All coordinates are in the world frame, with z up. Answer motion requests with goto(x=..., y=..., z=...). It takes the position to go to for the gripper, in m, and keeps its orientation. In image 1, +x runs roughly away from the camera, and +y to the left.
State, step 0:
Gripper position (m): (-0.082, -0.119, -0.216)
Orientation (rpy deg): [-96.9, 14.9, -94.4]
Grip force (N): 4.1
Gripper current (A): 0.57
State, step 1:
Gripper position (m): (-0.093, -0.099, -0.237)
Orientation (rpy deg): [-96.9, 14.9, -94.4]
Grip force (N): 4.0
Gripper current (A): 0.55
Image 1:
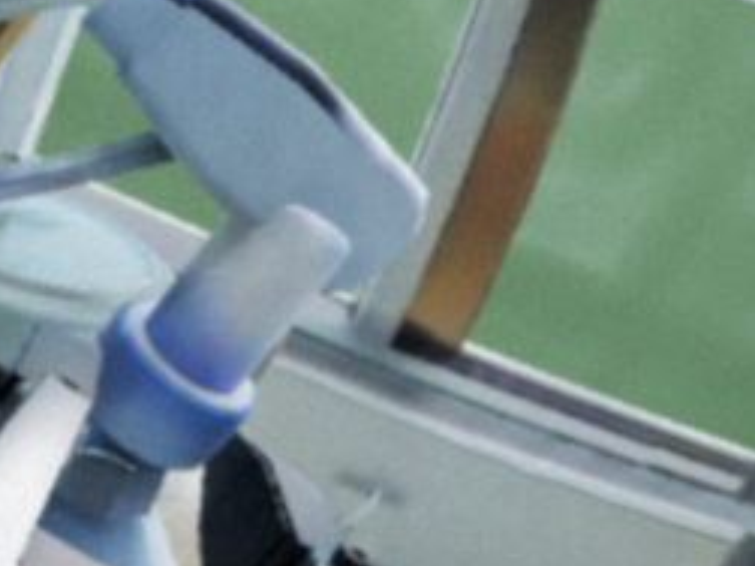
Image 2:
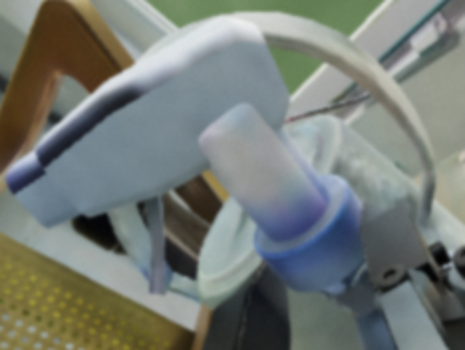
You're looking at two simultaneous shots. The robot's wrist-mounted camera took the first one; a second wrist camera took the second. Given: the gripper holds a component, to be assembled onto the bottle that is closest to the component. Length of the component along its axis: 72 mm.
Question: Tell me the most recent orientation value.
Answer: [-96.9, 14.9, -94.4]
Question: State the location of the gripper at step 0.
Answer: (-0.082, -0.119, -0.216)
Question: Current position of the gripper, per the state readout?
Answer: (-0.093, -0.099, -0.237)
